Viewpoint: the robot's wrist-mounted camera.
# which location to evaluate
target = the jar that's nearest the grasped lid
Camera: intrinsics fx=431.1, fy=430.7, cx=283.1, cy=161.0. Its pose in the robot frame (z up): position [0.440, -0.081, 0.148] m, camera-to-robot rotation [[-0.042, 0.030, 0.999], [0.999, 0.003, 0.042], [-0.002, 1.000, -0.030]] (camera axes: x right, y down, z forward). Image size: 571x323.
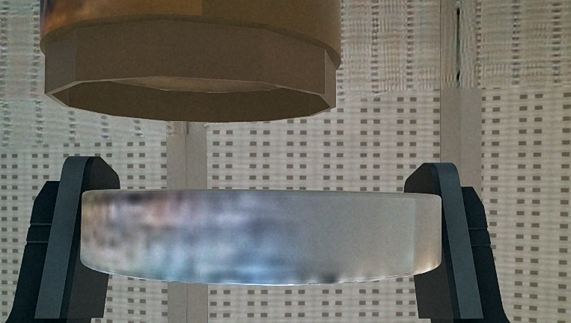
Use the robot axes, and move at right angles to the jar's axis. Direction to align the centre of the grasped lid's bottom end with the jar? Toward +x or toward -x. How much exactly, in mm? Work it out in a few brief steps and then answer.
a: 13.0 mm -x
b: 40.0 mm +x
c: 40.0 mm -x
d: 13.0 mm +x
Move to the right ≈ -17.4 mm, along [0.08, 1.00, 0.00]
Move away from the viewer ≈ 14.4 mm, along [1.00, -0.08, 0.00]
x: -17.4 × 0.08 + 14.4 × 1.0 = 13.0 mm
Final answer: d
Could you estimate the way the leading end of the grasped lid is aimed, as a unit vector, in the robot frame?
[0.07, 0.01, -1.00]
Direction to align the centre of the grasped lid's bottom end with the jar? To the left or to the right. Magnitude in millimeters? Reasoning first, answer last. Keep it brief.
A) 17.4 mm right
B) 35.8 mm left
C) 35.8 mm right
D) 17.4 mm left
Leading end at (264, 194), jar at (199, 106)
Gap along the axis ≈ 24.2 mm
Pushed straight on, it lands at (265, 99)
Its miss has a component of 65.4 px to the right
Scale that way ≈ 3.76 px/mm
Offset = 65.4 / 3.76 = 17.4 mm
Final answer: D
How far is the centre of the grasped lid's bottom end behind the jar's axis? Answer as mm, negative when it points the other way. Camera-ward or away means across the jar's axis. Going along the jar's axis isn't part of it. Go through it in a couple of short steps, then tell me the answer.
Leading end at (264, 194), jar at (199, 106)
Gap along the axis ≈ 24.2 mm
Pushed straight on, it lands at (265, 99)
Its miss has a component of 8.8 px toward the viewer
Scale that way ≈ 0.61 px/mm
Offset = 8.8 / 0.61 = 14.4 mm
Final answer: -14.4
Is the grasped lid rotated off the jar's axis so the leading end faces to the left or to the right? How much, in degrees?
1 degree right
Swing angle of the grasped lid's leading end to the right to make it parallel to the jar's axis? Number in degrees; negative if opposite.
-1
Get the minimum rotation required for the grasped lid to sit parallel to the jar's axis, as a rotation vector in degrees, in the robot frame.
[-1, 4, 0]
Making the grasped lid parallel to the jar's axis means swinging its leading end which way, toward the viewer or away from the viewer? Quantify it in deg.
4 degrees toward
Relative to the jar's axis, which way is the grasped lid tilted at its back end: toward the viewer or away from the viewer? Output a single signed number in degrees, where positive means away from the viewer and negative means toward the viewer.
-4
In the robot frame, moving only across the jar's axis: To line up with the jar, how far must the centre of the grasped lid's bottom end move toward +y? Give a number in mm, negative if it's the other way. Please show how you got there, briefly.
Move to the right ≈ -17.4 mm, along [0.08, 1.00, 0.00]
Move away from the viewer ≈ 14.4 mm, along [1.00, -0.08, 0.00]
y: -17.4 × 1.0 + 14.4 × -0.08 = -18.6 mm
Final answer: -18.6
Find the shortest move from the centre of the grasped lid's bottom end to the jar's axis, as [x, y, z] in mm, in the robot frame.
[13.0, -18.5, 0.0]
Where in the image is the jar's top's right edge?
(332, 109)
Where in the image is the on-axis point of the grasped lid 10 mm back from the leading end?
(264, 234)
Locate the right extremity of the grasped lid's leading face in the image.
(423, 196)
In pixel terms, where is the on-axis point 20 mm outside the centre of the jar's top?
(199, 177)
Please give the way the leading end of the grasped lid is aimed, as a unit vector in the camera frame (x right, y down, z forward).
[0.01, -1.00, 0.10]
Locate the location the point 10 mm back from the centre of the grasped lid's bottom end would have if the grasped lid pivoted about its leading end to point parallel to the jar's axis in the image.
(264, 234)
